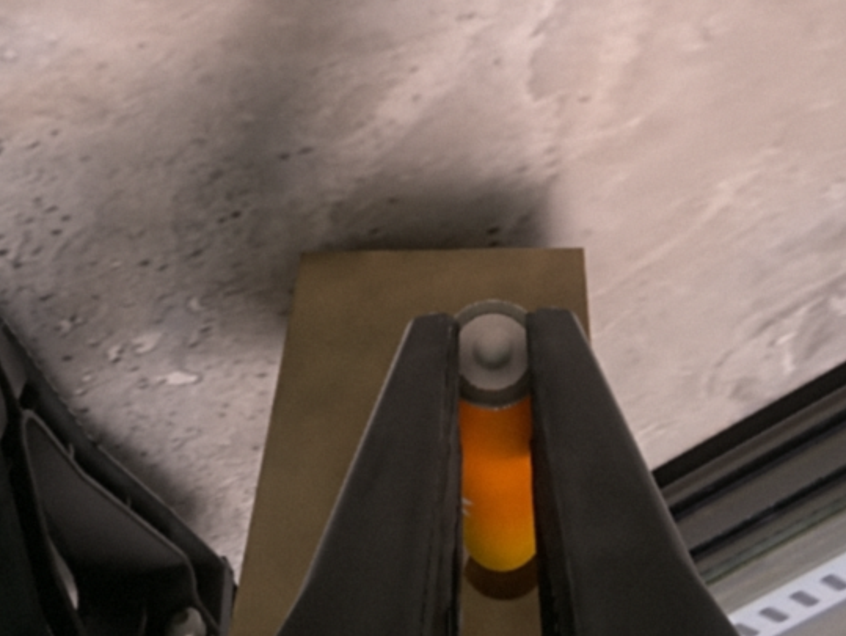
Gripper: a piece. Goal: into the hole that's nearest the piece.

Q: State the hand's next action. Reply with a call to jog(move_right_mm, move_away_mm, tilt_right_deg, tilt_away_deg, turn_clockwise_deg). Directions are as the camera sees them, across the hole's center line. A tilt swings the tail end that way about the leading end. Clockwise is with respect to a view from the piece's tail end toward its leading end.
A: jog(0.1, -0.5, -1, 3, 0)
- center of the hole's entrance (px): (504, 543)
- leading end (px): (502, 523)
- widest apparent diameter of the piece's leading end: 96 px
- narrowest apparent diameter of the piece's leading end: 84 px
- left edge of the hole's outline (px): (456, 549)
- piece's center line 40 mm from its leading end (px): (493, 366)
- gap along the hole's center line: 4 mm
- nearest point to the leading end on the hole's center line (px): (503, 528)
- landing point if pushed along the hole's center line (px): (503, 539)
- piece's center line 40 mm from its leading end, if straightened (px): (486, 345)
